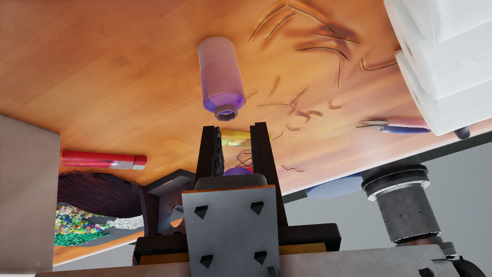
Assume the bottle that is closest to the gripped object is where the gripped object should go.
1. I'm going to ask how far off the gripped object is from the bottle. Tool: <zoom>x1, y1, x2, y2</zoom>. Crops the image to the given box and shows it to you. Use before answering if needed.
<zoom>180, 90, 300, 210</zoom>
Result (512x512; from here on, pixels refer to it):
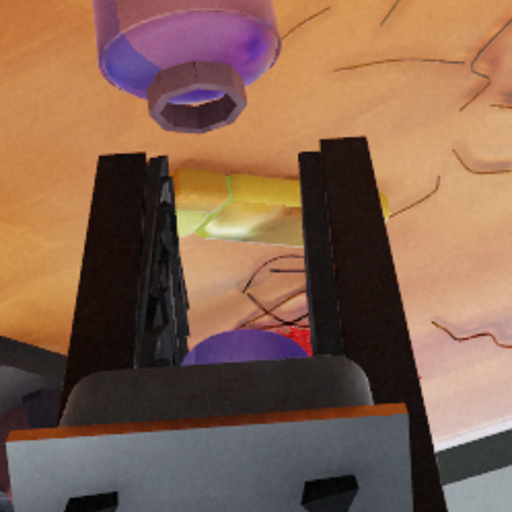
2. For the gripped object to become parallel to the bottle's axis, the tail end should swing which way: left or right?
right
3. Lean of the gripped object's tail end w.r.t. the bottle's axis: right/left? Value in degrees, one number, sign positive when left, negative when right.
+5
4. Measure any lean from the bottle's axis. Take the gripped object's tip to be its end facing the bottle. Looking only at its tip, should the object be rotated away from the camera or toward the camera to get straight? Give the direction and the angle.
Toward the camera, 27°
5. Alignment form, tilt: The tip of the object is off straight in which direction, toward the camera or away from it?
The tip is off straight by 27° away from the camera.
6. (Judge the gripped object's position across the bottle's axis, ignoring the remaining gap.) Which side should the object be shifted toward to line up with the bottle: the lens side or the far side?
the lens side
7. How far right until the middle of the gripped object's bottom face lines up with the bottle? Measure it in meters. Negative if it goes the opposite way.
-0.0011
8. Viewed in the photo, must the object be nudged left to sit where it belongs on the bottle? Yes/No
Yes
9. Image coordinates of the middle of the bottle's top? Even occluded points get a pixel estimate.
[198, 109]
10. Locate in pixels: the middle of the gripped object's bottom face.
[246, 370]
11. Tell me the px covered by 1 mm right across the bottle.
7.3
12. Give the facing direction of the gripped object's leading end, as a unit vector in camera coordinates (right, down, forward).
[-0.04, -0.59, 0.80]
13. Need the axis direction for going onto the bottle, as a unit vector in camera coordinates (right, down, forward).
[-0.15, -0.88, 0.45]
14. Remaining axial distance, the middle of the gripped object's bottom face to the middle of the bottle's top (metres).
0.0359 m
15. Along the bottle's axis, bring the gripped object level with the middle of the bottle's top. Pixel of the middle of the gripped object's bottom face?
[211, 137]
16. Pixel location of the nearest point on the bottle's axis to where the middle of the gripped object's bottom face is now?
[234, 349]
